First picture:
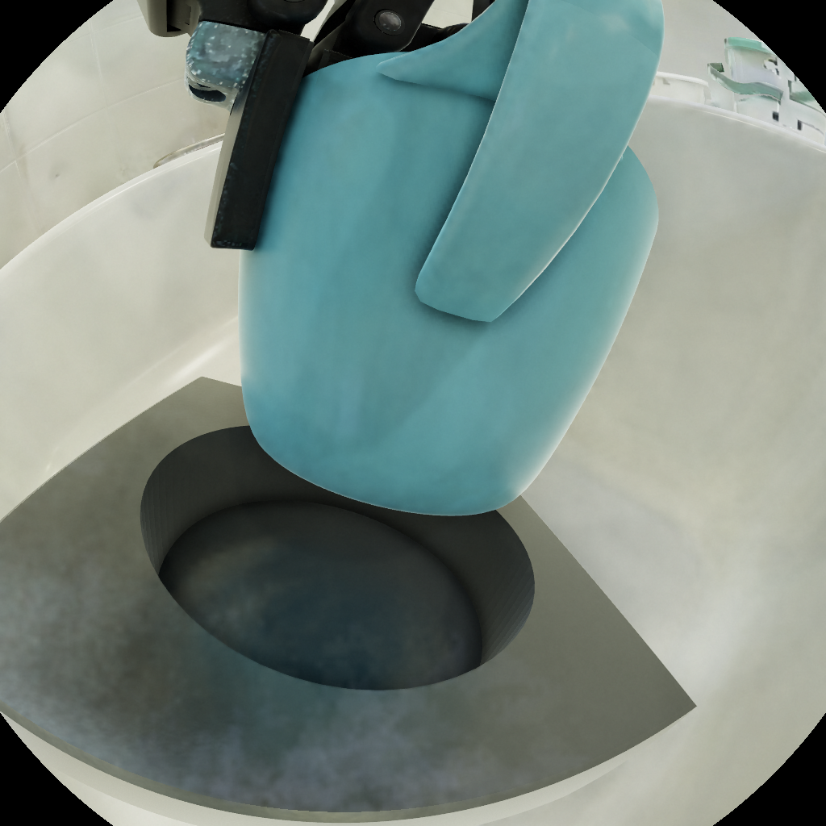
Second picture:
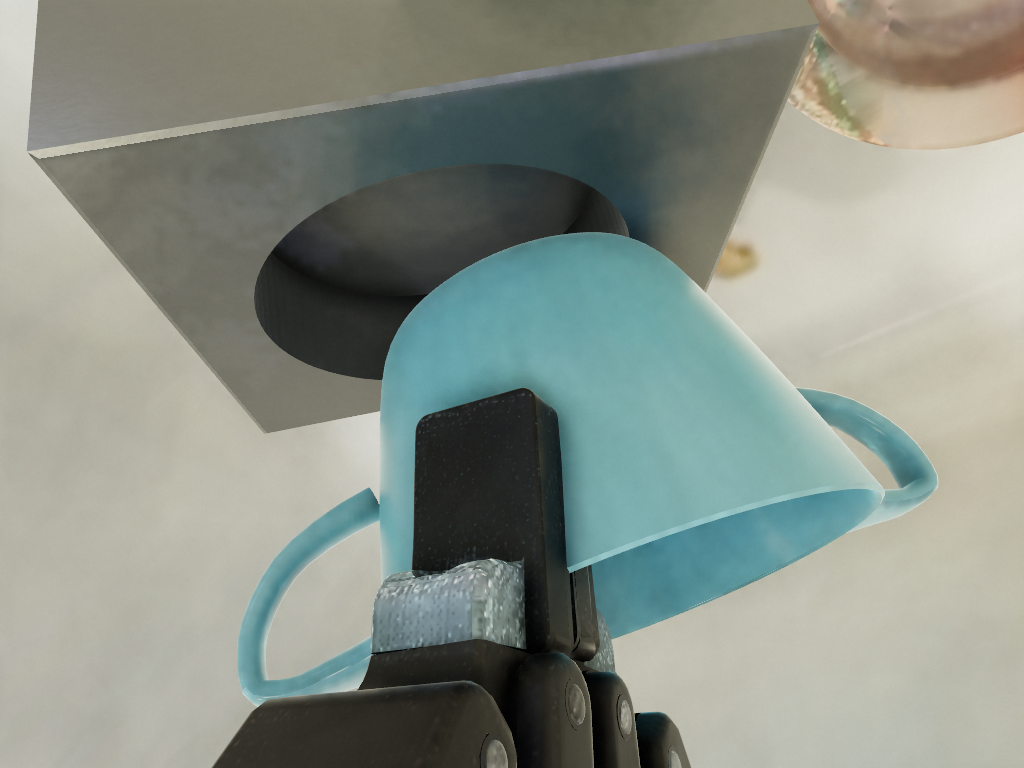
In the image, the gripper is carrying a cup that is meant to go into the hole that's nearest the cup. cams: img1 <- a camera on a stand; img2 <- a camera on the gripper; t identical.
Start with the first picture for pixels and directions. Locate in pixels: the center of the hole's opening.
(347, 506)
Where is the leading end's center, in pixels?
(385, 454)
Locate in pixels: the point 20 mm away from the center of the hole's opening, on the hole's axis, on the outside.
(373, 417)
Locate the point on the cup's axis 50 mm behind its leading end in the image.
(437, 255)
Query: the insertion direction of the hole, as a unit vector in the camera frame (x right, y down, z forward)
[-0.30, 0.92, 0.24]
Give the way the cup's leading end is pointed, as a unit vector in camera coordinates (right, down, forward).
[-0.25, 0.96, 0.14]
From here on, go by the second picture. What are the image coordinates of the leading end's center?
(527, 323)
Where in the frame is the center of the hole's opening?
(449, 293)
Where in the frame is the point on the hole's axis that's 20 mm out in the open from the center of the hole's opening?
(465, 373)
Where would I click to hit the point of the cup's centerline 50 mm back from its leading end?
(607, 527)
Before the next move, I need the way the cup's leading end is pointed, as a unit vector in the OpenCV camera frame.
[-0.32, -0.85, 0.43]
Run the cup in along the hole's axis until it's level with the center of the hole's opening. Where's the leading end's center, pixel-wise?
(520, 299)
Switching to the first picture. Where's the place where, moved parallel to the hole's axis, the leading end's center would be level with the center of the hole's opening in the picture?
(377, 477)
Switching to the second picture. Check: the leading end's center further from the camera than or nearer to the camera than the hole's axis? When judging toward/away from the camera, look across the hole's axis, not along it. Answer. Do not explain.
further
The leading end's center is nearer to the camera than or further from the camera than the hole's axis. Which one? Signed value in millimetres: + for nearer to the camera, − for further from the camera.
-9
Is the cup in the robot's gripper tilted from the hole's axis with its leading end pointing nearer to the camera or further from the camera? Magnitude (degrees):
further, 1°
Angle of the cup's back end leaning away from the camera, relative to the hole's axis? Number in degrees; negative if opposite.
-1
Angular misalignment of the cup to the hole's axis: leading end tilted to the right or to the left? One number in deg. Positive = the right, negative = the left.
-7
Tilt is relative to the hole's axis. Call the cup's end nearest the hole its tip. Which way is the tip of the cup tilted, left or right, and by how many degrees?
Left, 7 degrees
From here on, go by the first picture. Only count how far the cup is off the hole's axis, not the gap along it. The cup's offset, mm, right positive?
5 mm
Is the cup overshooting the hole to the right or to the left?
right
